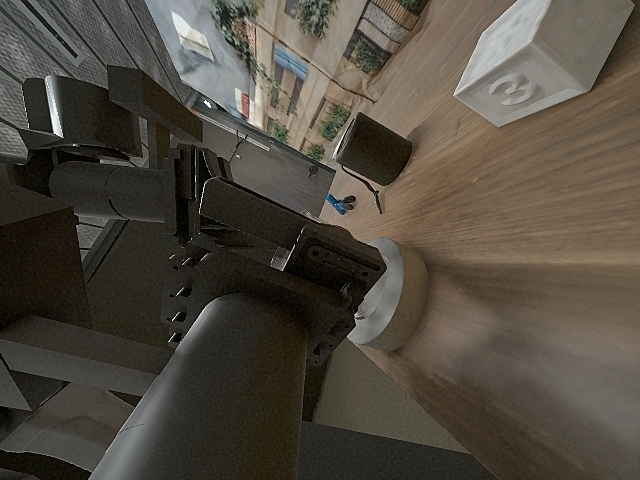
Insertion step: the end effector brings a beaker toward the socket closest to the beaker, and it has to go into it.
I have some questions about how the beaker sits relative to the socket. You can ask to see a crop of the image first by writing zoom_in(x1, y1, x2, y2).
zoom_in(280, 200, 460, 380)
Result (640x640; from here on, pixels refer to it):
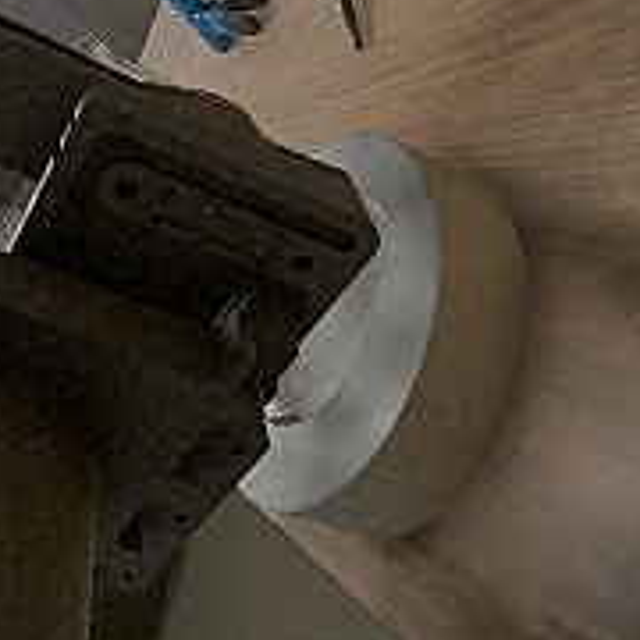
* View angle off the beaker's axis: 70°
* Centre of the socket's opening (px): (301,304)

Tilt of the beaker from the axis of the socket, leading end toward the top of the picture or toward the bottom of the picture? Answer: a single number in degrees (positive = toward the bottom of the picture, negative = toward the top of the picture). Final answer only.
8

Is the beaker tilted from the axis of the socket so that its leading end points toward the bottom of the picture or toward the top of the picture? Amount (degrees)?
Down, 8°

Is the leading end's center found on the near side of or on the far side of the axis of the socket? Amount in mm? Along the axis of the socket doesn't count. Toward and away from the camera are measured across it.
Unclear from this view: somewhere between 31.0 mm to the near side and 21.0 mm to the near side. A closer look or another angle would help.
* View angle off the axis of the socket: 61°
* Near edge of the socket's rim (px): (367,330)
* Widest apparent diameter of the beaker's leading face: 239 px
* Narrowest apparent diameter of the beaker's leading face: 87 px

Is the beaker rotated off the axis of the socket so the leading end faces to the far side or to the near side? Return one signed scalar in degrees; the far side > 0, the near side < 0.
-10
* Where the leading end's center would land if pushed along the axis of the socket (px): (342,315)
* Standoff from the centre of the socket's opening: 7.4 mm
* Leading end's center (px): (320,306)
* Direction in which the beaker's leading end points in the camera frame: [0.87, 0.49, 0.01]
